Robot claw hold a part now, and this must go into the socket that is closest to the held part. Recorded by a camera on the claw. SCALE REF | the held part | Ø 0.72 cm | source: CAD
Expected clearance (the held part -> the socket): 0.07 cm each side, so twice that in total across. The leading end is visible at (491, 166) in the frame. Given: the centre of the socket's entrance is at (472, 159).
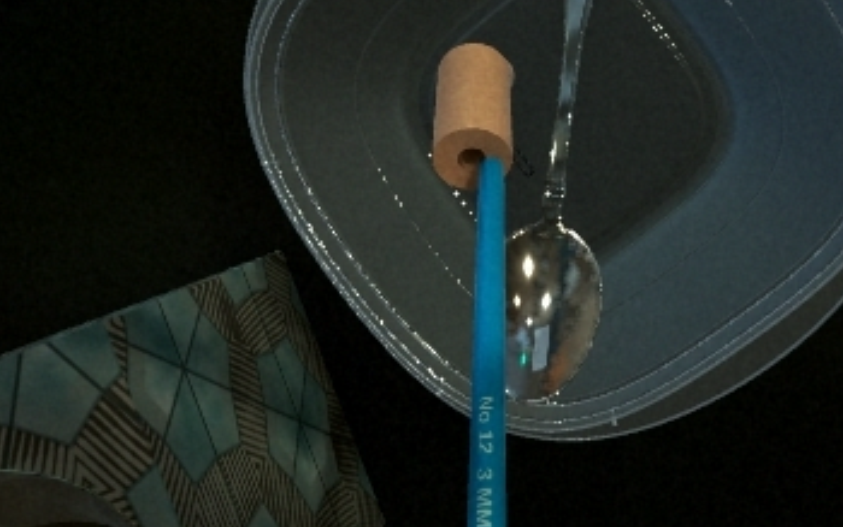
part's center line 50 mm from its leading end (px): (490, 284)
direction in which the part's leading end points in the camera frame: [0.04, -0.57, 0.82]
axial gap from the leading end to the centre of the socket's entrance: 2 mm
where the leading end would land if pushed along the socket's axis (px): (491, 161)
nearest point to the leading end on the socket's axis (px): (472, 164)
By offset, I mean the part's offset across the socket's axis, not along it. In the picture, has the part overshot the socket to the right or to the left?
It has overshot to the right.
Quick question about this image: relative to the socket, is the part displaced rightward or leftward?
It's displaced rightward.
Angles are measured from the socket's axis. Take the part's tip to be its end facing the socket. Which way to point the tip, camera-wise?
Toward the camera.
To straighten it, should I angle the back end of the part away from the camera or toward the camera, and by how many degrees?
Away from the camera, 4.0 degrees
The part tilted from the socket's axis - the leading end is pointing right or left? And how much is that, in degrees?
right, 0.9°
